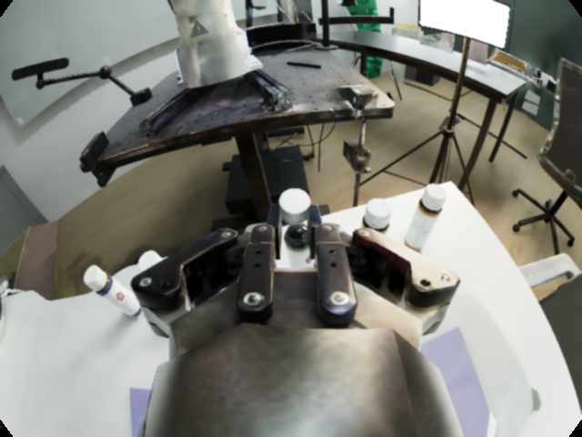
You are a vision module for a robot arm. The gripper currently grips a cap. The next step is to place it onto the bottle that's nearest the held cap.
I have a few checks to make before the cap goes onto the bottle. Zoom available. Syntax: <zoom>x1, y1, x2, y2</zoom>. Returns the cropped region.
<zoom>250, 170, 350, 270</zoom>
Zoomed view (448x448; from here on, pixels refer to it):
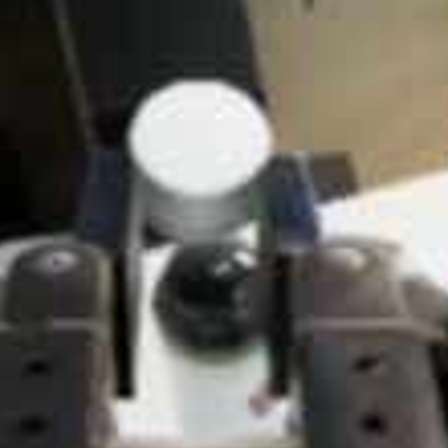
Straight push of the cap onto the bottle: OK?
No. Swing the cap's top 5° to the left and 12° further from the camera, pivoting on its bottom. Then guide it straight on.
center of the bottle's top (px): (212,266)
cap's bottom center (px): (198,184)
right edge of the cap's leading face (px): (265,177)
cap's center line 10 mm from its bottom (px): (199,149)
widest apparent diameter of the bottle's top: 93 px
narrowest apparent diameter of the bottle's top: 73 px
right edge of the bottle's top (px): (258,260)
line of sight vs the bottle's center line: 38°
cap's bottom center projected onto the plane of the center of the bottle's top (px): (210,265)
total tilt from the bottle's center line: 13°
